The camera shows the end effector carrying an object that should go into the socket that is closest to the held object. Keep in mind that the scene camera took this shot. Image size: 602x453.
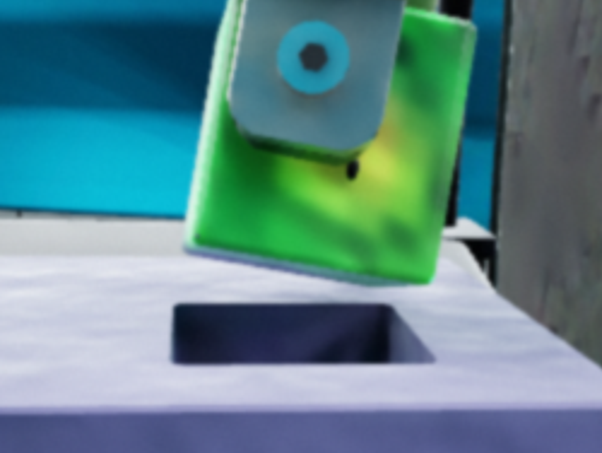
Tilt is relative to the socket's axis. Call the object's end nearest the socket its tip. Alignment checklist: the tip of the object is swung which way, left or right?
left
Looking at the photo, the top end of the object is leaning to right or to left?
right
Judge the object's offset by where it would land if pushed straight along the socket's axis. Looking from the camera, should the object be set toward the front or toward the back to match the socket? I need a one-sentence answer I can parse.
It should be set toward the front.
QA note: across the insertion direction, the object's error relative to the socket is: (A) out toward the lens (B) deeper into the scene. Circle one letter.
B
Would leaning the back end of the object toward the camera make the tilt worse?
No
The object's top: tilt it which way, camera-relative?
Toward the camera.
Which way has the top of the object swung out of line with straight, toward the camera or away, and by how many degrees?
Away from the camera, 14°
